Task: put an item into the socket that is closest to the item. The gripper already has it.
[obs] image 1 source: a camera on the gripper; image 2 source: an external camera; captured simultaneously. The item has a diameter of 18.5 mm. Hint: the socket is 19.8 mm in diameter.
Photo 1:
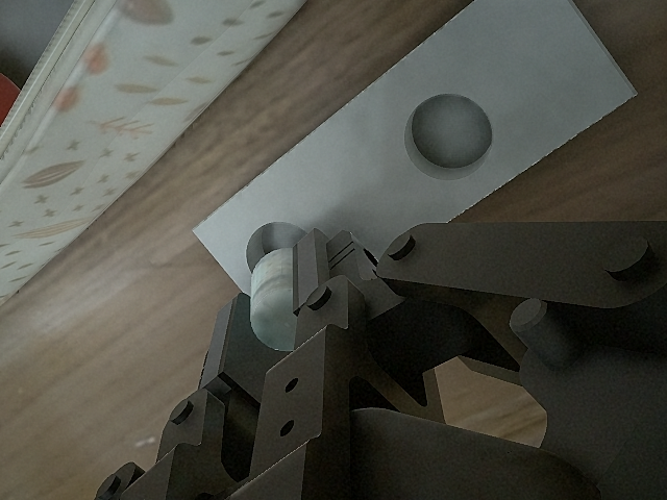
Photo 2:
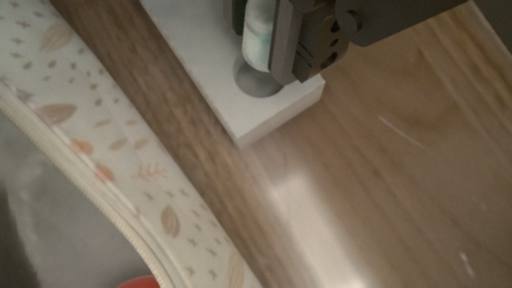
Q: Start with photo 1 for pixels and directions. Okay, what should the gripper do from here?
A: Tilt the item's back end 15.9° to the left, pivoting on its leading end. Shift the item 4.4 mm to the left and 2.7 mm toward the top of the picture. Then guide it straight in.
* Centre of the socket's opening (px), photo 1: [282, 258]
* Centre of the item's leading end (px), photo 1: [289, 283]
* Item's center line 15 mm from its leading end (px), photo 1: [287, 310]
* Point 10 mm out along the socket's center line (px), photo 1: [270, 273]
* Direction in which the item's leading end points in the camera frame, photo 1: [-0.04, -0.36, 0.93]
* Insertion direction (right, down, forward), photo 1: [0.24, -0.34, 0.91]
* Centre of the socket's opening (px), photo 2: [260, 70]
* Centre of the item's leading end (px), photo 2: [270, 49]
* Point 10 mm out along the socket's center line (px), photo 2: [260, 59]
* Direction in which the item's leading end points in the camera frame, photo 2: [-0.02, 0.47, 0.88]
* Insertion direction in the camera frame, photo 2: [0.02, 0.21, 0.98]
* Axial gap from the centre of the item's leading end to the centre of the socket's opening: 8.8 mm
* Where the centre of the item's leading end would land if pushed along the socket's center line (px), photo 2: [270, 59]
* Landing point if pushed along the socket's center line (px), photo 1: [299, 270]

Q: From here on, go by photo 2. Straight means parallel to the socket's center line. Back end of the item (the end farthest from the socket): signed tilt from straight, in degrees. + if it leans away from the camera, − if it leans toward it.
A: 15.7°

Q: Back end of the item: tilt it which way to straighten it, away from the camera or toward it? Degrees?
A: Toward the camera, 15.7°
